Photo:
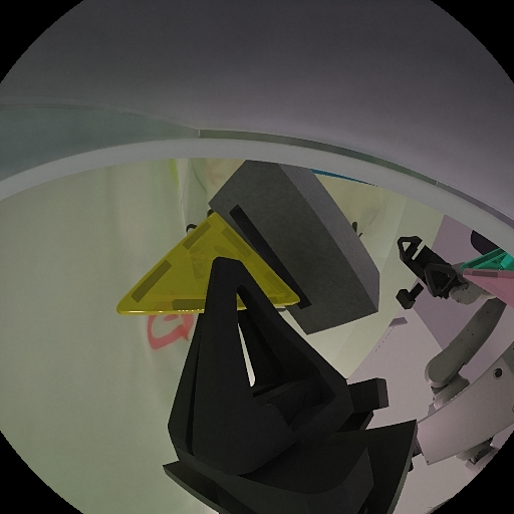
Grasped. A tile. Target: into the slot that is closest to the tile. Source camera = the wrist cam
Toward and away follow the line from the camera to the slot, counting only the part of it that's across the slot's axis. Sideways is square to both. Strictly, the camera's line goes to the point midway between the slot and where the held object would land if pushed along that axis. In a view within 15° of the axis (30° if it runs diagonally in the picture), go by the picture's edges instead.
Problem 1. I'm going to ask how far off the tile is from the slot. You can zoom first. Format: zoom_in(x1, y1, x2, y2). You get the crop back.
zoom_in(190, 130, 390, 330)
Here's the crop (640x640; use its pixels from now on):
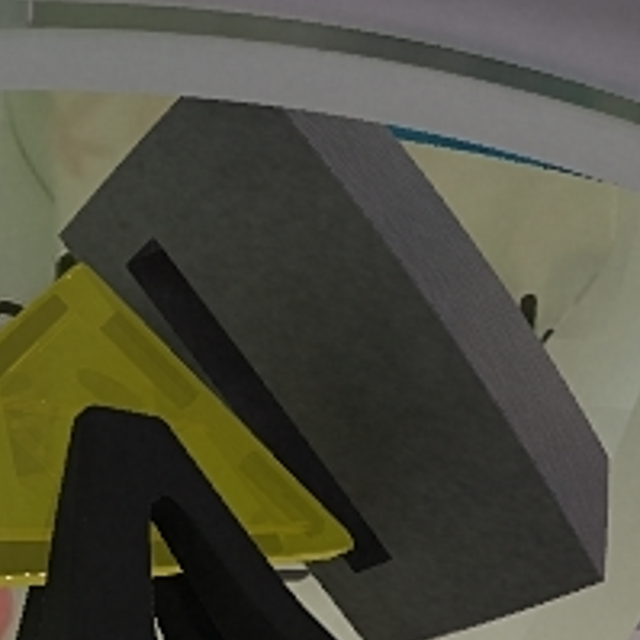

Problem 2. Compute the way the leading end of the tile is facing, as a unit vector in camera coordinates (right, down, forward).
[0.28, -0.54, 0.79]

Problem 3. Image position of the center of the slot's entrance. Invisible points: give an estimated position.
(260, 412)

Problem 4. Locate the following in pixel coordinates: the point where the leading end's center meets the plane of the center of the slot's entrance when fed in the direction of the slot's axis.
(242, 394)

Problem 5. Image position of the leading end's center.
(218, 415)

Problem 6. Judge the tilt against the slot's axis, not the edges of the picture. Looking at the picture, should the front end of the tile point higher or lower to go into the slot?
lower

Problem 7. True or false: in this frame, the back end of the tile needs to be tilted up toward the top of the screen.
True

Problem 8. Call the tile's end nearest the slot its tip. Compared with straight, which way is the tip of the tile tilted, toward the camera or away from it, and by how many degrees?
Away from the camera, 3°

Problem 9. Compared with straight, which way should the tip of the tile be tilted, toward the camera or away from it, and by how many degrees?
Toward the camera, 3°

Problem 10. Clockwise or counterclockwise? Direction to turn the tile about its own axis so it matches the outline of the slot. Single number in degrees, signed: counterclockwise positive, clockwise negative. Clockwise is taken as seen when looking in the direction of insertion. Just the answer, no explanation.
1

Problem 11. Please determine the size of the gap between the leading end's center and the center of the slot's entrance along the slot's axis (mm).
9.3 mm

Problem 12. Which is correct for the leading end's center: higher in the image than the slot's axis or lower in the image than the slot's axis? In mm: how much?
higher, 4.6 mm

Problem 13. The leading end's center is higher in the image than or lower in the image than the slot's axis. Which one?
higher

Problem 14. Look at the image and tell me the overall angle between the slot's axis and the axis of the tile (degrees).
14 degrees
